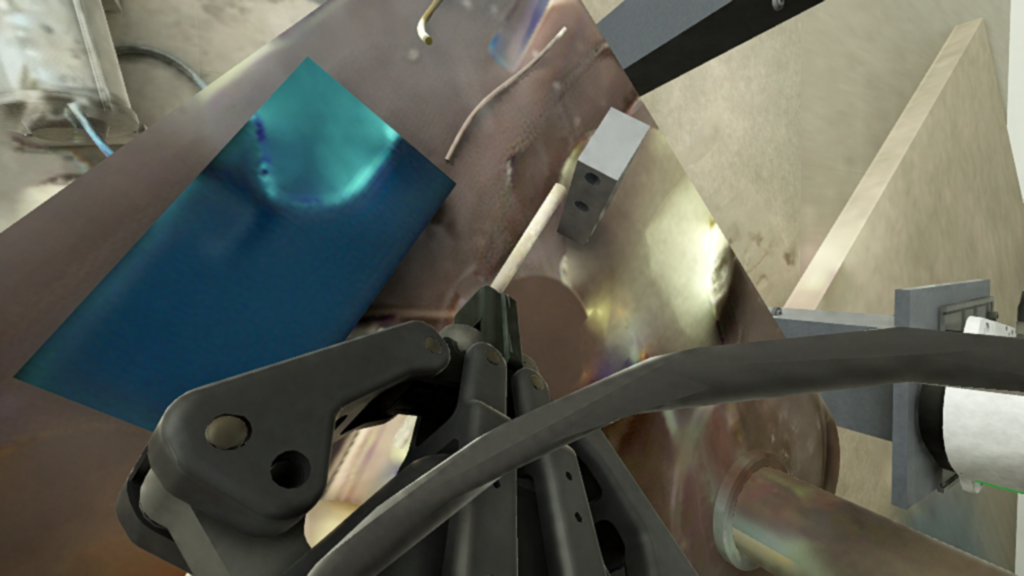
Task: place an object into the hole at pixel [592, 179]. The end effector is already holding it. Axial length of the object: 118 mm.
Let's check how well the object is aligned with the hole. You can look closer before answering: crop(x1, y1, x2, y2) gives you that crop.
crop(480, 60, 660, 240)
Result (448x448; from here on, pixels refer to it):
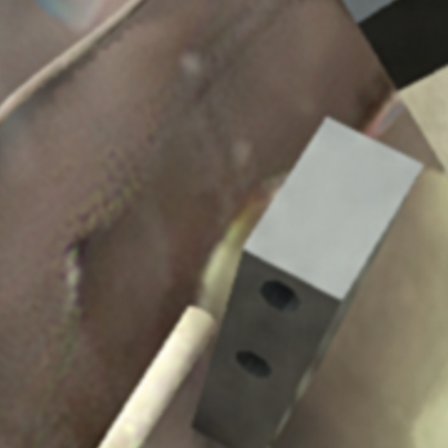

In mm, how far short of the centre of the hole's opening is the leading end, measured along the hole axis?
14.0 mm

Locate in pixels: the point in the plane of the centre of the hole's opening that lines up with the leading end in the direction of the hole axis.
(244, 251)

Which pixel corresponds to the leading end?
(202, 317)

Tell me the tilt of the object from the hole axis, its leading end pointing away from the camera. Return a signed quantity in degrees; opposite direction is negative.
-10

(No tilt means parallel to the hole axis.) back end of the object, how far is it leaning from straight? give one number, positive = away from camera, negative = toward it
+10°

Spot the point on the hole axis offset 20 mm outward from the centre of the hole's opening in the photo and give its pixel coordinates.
(222, 388)

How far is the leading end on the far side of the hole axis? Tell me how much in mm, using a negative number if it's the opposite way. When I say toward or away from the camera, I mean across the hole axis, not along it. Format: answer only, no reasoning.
-5.4

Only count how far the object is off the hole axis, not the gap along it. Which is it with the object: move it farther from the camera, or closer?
Move it farther from the camera, 5.4 mm.

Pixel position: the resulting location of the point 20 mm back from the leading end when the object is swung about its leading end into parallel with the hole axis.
(139, 415)
